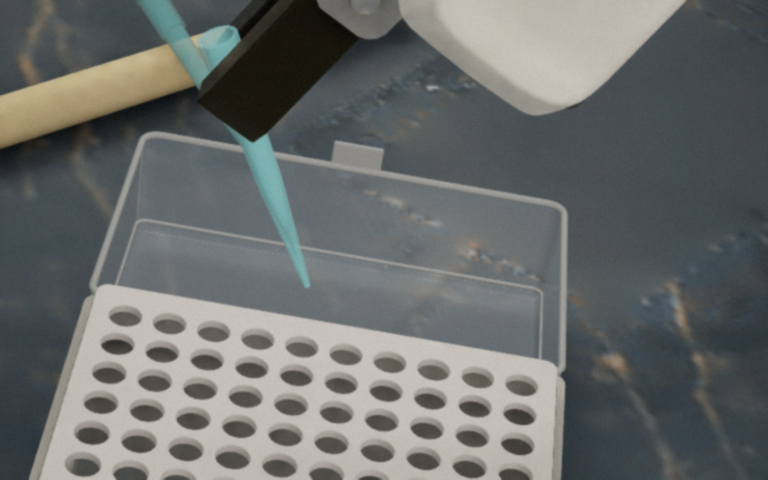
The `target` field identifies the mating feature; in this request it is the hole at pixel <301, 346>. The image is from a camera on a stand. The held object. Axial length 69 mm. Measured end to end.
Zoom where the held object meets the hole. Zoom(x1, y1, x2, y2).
zoom(200, 210, 420, 430)
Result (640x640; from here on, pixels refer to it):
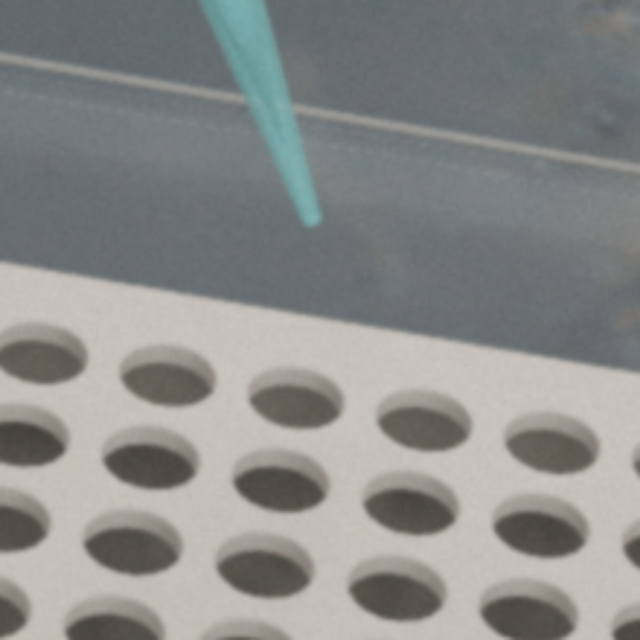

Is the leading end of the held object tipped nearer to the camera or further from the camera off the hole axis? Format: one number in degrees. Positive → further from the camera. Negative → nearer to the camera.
0

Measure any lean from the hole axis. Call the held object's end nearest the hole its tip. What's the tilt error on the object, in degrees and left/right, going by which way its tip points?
24° right

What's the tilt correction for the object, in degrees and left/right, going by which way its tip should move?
24° left

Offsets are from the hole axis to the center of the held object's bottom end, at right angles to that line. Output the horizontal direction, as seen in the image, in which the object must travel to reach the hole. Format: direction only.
right

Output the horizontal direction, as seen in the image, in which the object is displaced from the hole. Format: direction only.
left

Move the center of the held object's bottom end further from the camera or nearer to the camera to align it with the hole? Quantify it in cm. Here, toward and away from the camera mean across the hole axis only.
nearer, 0.60 cm

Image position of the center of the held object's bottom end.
(312, 220)

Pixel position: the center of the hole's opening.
(296, 396)

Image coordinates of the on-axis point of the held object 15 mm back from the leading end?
(257, 71)

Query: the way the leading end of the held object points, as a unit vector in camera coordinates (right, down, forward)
[0.27, 0.79, 0.54]

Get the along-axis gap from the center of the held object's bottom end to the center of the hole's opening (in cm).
1.34 cm

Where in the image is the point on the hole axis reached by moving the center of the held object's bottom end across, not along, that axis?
(318, 267)

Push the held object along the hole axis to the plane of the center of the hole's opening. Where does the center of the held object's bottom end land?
(290, 349)
